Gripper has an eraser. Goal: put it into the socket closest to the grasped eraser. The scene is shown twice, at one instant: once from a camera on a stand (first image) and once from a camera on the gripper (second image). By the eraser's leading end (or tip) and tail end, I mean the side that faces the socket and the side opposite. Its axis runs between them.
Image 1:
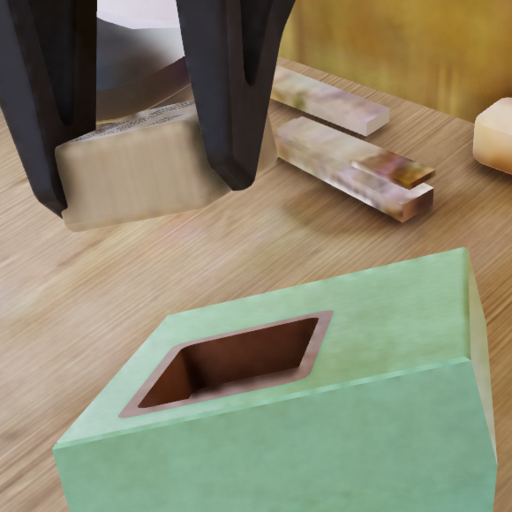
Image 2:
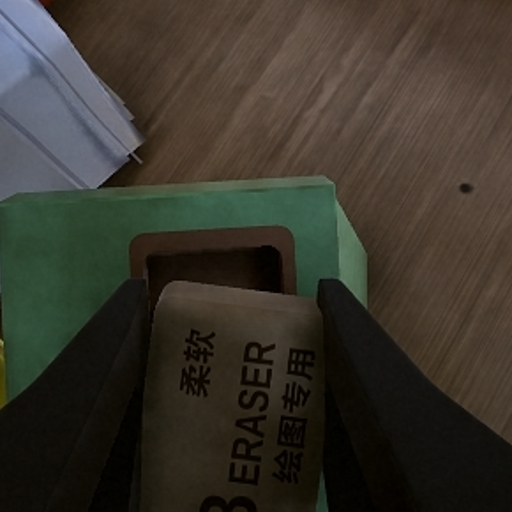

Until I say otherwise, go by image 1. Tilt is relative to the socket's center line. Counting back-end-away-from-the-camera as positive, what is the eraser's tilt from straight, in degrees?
-2 degrees
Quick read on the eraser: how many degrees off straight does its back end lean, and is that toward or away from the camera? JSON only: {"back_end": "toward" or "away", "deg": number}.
{"back_end": "toward", "deg": 2}
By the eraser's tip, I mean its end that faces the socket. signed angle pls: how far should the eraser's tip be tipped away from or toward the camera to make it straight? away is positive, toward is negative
-2°
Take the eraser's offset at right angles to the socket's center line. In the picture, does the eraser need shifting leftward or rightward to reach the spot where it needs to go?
It needs shifting rightward.
